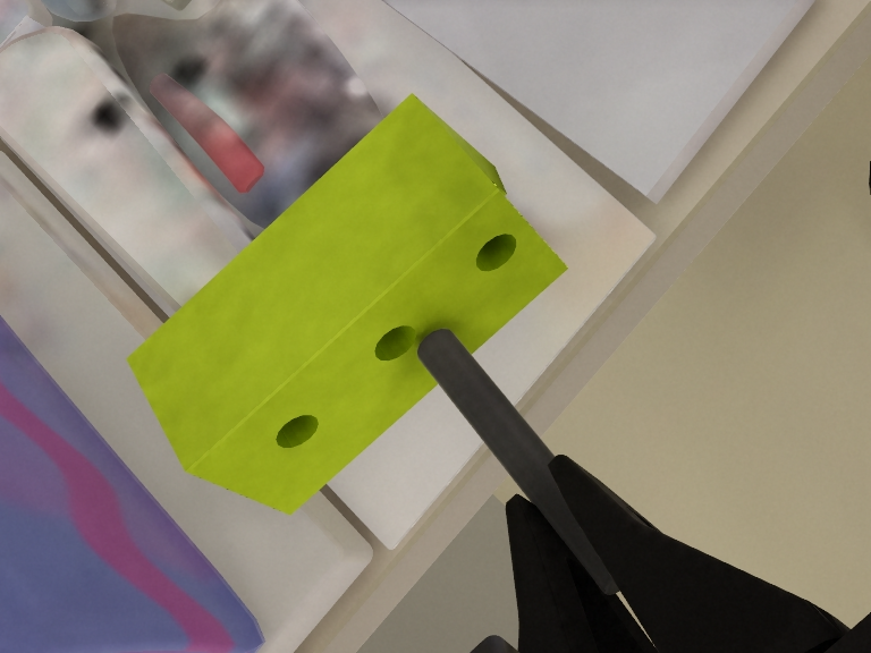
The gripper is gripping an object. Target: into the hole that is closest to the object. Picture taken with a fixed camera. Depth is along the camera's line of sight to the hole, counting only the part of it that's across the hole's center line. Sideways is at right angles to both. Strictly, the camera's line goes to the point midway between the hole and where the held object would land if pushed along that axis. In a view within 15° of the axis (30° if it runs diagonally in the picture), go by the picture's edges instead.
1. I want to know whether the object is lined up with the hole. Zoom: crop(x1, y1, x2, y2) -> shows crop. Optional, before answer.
crop(350, 260, 560, 470)
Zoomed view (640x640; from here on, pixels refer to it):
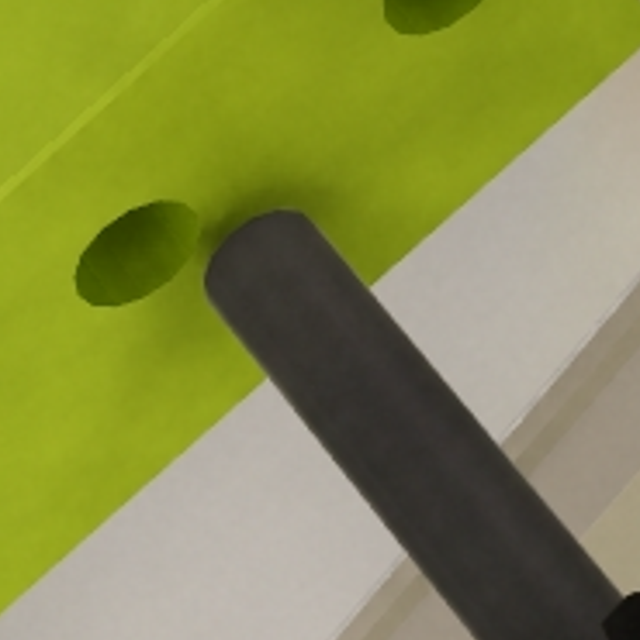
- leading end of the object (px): (253, 252)
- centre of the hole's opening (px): (137, 254)
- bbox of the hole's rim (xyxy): [74, 201, 199, 306]
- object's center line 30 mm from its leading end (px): (500, 557)
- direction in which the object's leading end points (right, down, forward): [-0.53, -0.65, 0.54]
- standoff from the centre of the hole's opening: 3 mm
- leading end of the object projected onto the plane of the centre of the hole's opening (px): (233, 225)
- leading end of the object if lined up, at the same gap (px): (157, 282)
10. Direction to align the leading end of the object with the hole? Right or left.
left
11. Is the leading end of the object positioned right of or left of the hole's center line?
right
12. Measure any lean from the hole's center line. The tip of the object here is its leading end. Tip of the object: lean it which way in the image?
Right
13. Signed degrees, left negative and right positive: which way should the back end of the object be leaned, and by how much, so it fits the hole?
-2°
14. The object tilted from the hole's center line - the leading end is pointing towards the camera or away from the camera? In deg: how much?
towards, 1°
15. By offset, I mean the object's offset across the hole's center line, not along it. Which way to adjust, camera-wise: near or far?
Near.
